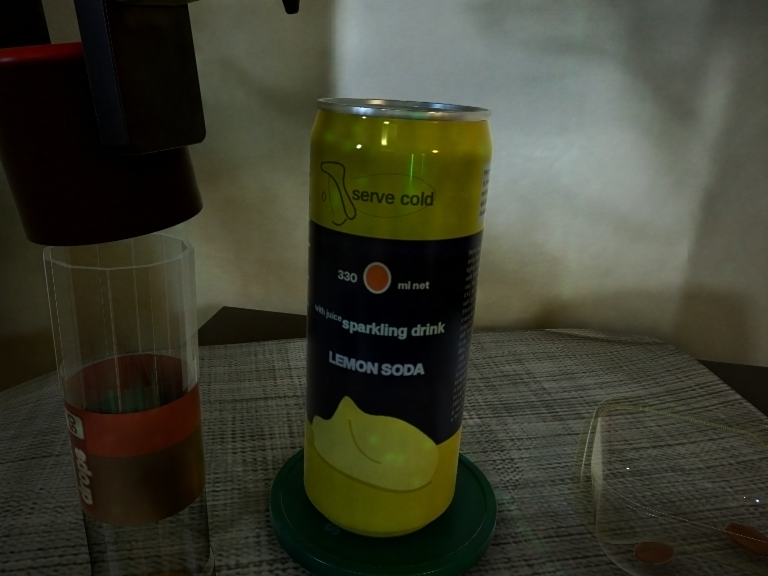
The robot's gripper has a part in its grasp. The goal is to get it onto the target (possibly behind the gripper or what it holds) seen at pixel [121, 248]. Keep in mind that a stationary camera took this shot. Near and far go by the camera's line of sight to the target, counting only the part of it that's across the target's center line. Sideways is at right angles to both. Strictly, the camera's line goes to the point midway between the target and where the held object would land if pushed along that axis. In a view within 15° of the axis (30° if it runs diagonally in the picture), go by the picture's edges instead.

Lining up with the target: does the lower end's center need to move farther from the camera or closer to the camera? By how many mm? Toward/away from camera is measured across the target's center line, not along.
Farther, 0.3 mm
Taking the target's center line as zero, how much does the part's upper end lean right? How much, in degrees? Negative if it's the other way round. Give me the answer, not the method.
-9
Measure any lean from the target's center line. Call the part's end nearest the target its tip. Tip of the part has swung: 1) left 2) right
2
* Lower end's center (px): (118, 219)
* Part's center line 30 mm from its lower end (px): (84, 84)
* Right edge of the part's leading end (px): (203, 204)
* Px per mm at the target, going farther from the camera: 1.1
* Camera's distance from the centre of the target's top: 16.1 cm
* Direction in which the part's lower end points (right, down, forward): [0.08, 0.92, 0.38]
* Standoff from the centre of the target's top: 7.1 mm
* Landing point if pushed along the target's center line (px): (121, 248)
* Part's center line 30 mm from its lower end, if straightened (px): (107, 83)
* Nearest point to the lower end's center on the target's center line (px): (118, 219)
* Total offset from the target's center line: 0.3 mm
